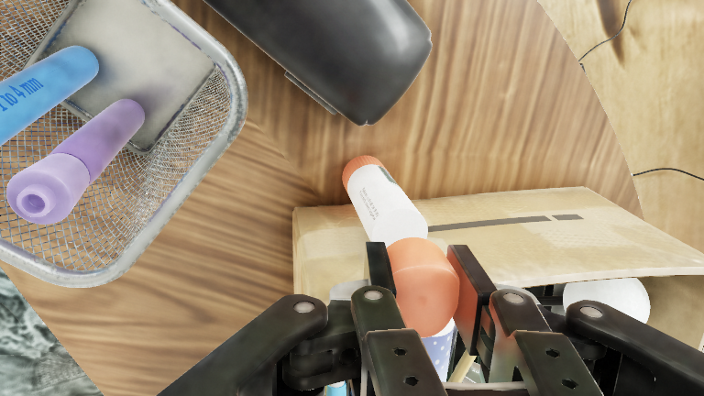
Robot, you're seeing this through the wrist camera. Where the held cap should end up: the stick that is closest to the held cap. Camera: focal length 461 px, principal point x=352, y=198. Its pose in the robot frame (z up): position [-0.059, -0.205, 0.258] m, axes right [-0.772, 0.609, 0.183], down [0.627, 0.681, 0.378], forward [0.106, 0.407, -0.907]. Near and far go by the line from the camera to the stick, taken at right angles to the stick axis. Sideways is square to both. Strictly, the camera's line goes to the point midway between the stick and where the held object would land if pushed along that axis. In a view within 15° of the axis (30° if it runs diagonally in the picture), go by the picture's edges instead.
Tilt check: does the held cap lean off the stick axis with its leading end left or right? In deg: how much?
4 degrees right
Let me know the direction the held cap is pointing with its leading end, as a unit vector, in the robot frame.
[-0.04, 0.23, -0.97]
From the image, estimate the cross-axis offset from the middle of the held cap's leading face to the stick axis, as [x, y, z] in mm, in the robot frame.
[-2.7, 4.4, 0.0]
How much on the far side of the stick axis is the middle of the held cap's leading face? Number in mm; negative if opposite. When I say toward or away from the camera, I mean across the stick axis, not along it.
-4
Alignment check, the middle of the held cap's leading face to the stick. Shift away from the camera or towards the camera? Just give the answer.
Away
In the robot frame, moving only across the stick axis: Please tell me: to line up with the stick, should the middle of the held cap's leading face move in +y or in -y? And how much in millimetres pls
4 mm +y
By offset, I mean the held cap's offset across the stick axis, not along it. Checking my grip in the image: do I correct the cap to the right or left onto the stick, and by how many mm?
Right, 3 mm
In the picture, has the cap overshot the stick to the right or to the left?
It has overshot to the left.
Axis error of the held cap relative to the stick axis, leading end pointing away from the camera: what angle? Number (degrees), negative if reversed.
13
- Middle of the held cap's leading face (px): x=412, y=271
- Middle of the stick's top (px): x=400, y=235
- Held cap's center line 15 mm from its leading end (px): x=417, y=288
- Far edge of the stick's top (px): x=412, y=256
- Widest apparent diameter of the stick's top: 59 px
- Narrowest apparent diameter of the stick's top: 50 px
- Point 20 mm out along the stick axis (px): x=413, y=257
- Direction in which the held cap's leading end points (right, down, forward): [-0.01, -0.23, 0.97]
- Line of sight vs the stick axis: 32 degrees
